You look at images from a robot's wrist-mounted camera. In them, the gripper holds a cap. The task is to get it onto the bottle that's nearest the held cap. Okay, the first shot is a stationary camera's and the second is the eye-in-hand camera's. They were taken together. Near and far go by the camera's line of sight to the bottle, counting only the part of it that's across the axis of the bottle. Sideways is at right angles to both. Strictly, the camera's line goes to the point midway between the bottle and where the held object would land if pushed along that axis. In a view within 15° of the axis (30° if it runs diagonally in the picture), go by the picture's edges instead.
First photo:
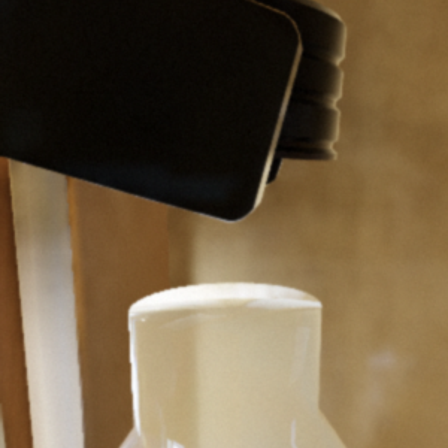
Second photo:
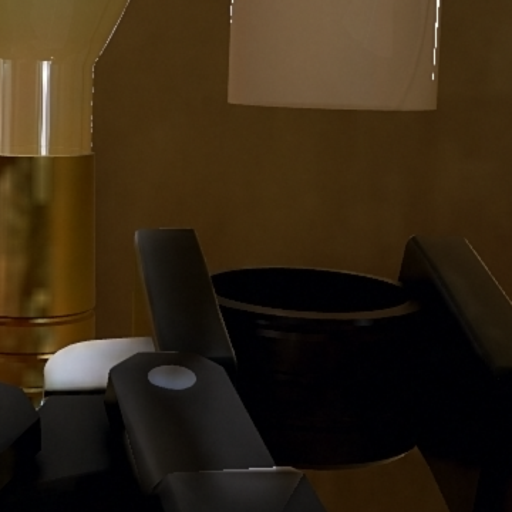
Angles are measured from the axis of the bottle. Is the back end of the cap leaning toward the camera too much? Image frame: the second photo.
No
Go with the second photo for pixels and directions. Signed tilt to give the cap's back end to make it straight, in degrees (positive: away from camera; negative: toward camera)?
-2°
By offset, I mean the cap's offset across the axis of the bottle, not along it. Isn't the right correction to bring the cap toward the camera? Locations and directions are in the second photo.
No
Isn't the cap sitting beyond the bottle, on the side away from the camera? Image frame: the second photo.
No
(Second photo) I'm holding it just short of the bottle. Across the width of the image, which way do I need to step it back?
To the right.
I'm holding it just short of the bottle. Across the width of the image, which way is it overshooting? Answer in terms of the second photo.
To the left.
